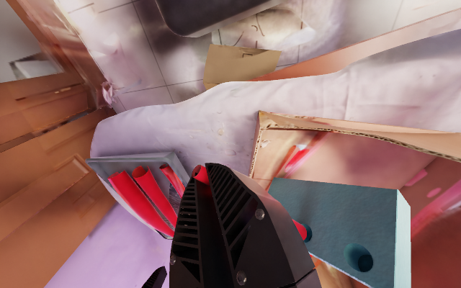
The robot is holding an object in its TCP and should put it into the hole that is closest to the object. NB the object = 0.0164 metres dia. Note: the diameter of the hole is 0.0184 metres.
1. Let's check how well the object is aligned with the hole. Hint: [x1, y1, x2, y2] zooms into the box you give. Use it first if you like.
[260, 188, 360, 288]
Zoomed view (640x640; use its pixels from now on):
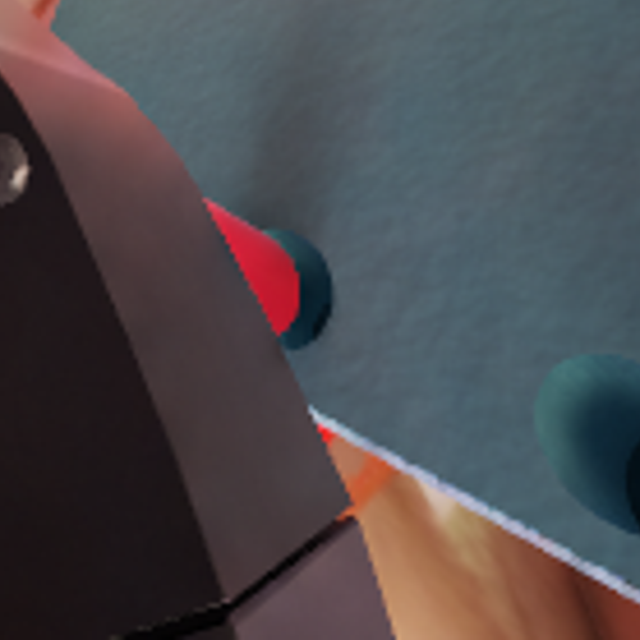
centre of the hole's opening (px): (277, 287)
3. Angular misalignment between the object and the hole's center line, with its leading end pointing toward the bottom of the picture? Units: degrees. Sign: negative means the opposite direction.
-2
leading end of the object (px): (248, 283)
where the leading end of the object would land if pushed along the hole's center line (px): (262, 293)
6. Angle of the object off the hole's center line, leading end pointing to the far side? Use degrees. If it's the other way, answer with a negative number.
8
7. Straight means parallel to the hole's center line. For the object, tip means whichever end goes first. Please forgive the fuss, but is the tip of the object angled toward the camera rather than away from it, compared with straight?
No
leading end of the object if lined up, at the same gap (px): (264, 277)
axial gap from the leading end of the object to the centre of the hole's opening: 3.9 mm
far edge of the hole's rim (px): (232, 255)
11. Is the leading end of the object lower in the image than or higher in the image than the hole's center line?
lower
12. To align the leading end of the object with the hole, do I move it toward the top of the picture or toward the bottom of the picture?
up
